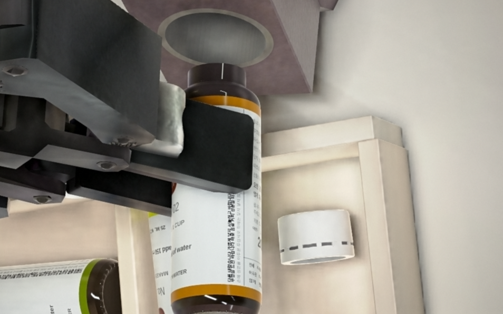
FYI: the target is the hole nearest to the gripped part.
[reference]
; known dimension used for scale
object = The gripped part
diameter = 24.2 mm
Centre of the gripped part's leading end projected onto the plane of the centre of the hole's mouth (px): (220, 41)
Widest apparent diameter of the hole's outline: 102 px
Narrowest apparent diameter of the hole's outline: 51 px
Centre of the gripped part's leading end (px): (216, 73)
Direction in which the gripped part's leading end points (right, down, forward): [0.00, -0.95, 0.32]
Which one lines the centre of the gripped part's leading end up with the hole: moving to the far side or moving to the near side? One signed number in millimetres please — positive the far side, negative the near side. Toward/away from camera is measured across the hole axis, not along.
-0.6
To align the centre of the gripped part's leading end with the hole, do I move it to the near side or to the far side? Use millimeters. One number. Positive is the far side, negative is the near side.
-0.6
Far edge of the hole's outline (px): (212, 64)
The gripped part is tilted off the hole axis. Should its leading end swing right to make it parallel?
Yes
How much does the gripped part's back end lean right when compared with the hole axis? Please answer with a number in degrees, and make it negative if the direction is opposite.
6
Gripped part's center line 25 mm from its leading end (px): (216, 159)
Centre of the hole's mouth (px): (215, 39)
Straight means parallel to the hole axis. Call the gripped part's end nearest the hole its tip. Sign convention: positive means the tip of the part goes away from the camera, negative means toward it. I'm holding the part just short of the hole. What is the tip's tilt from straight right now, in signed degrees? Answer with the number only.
-8
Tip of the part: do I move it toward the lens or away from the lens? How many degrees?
Away from the lens, 8°
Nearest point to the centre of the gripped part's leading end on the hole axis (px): (211, 71)
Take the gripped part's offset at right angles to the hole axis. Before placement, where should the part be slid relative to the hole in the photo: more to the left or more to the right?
It should be slid more to the left.
